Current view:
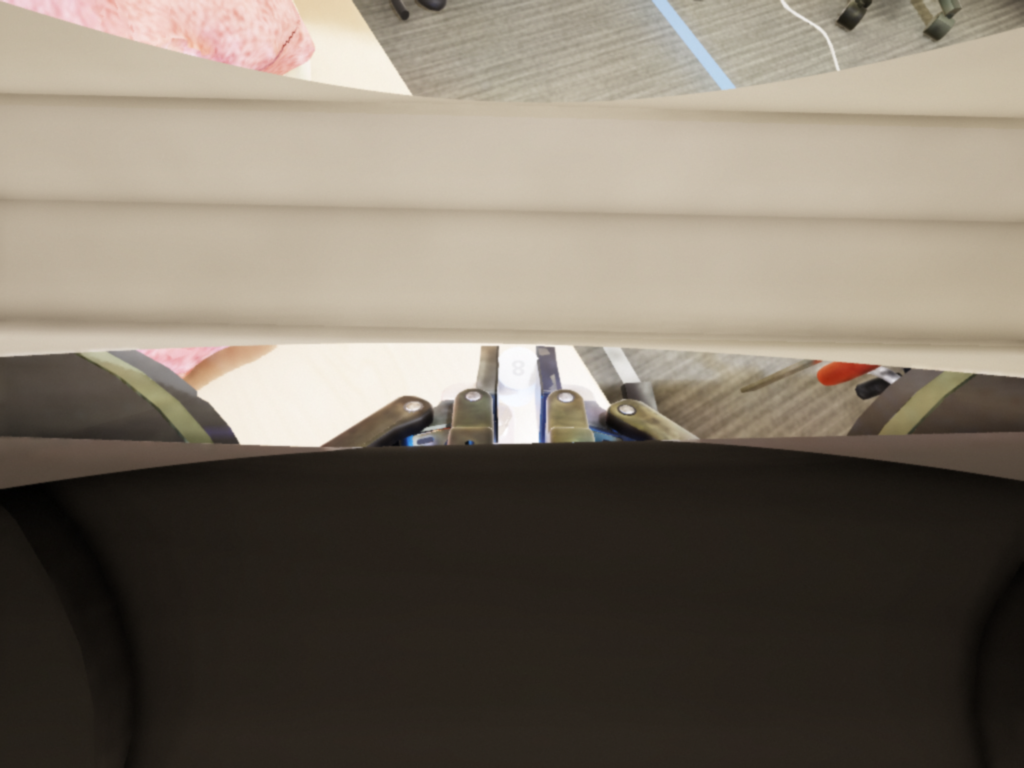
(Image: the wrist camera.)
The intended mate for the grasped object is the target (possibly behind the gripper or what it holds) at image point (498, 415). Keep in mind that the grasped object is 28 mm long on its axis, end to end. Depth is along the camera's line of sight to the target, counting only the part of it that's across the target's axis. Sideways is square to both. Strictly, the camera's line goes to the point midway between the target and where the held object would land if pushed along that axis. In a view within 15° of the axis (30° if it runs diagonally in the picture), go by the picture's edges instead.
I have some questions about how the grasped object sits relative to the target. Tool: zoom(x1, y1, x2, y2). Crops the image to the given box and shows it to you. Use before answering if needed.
zoom(490, 320, 600, 430)
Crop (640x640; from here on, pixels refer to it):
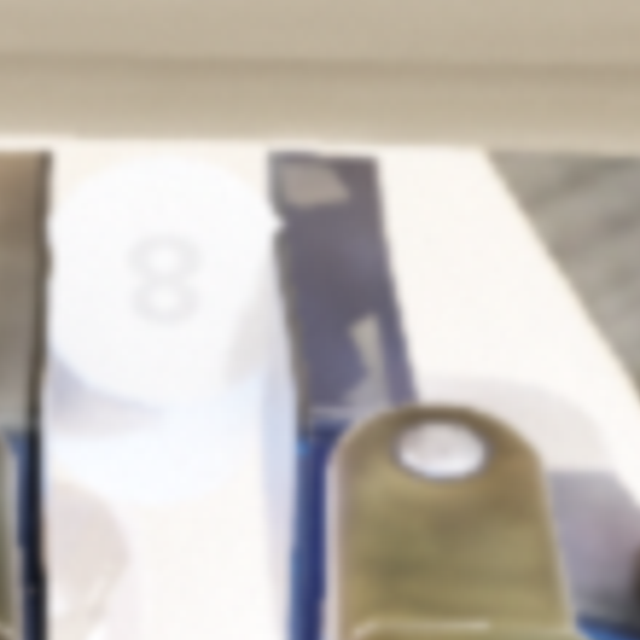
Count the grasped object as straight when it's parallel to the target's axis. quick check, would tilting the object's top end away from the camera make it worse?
no
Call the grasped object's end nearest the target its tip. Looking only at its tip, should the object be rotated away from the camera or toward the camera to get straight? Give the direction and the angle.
Toward the camera, 7.2°
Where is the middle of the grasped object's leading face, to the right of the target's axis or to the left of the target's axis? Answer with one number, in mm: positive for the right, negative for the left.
+0.5
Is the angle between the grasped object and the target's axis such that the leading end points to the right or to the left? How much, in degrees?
Right, 5.9 deg
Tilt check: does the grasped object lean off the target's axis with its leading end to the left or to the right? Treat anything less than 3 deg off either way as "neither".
Right
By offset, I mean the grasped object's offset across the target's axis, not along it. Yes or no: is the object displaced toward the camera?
No
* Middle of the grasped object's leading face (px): [154, 386]
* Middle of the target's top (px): [51, 554]
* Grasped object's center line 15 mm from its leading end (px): [159, 331]
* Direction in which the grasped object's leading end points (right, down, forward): [-0.02, 0.25, 0.97]
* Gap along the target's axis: 34.1 mm
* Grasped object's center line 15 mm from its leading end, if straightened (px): [192, 320]
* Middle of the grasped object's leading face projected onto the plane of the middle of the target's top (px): [83, 509]
